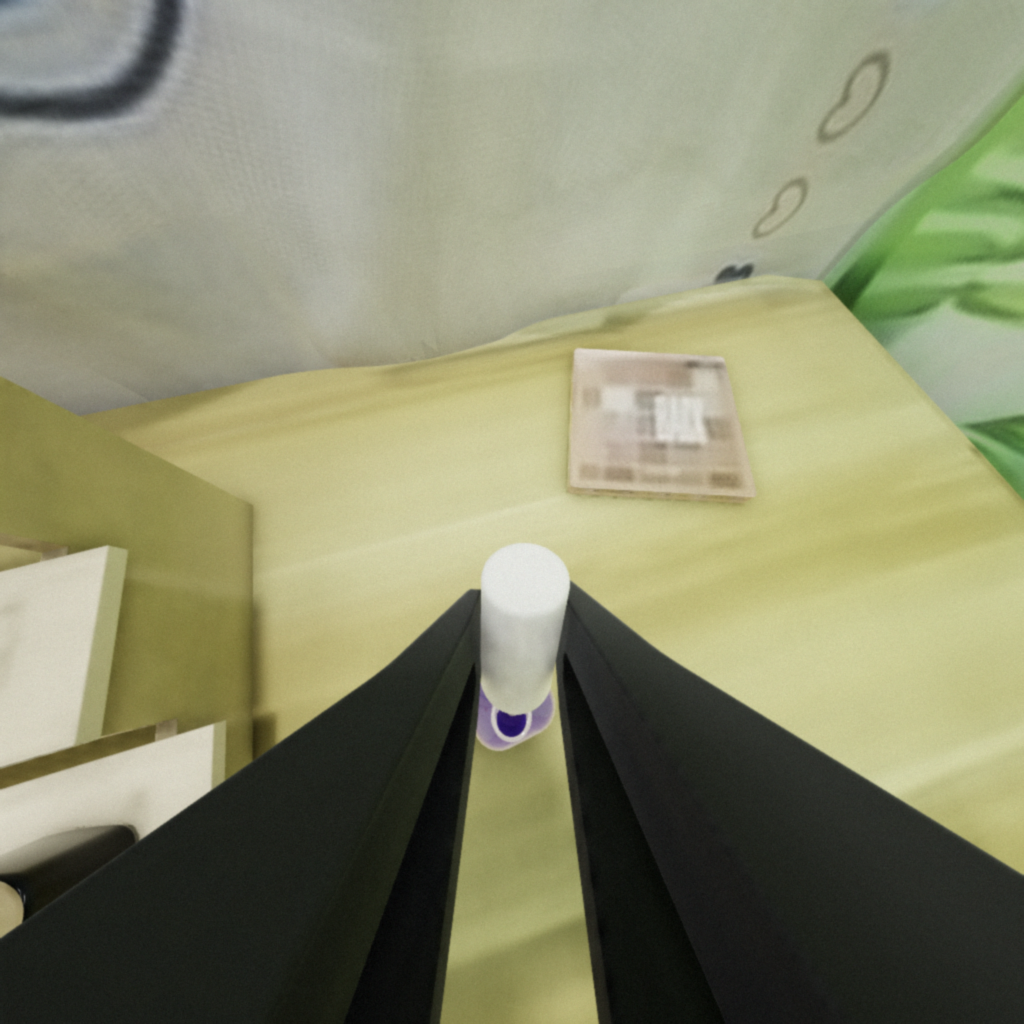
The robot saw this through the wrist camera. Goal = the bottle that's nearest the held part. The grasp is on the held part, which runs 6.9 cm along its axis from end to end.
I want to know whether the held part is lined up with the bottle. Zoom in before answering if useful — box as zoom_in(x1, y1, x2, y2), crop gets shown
zoom_in(440, 610, 620, 790)
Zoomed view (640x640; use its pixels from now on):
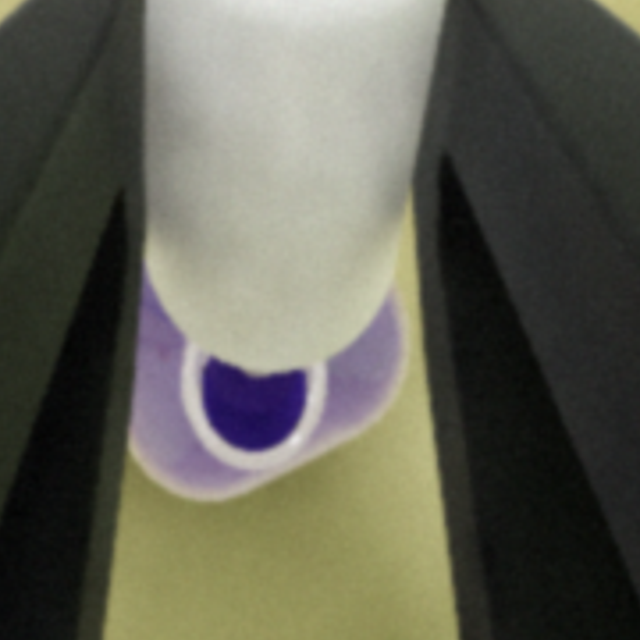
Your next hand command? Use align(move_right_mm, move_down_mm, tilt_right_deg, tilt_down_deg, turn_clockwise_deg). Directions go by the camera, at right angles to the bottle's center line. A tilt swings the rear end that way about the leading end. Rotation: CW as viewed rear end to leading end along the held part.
align(-0.3, 3.2, -2, 26, 0)
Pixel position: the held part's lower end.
(257, 355)
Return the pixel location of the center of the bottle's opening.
(254, 389)
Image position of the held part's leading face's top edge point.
(257, 329)
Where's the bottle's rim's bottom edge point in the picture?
(254, 451)
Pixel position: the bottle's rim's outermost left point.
(202, 389)
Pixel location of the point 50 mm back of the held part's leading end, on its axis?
(285, 73)
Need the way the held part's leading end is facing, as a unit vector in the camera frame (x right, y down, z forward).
[-0.03, 0.73, 0.68]
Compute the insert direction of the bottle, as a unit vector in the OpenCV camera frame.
[0.00, 0.36, 0.93]
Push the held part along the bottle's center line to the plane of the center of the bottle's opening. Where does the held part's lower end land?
(257, 347)
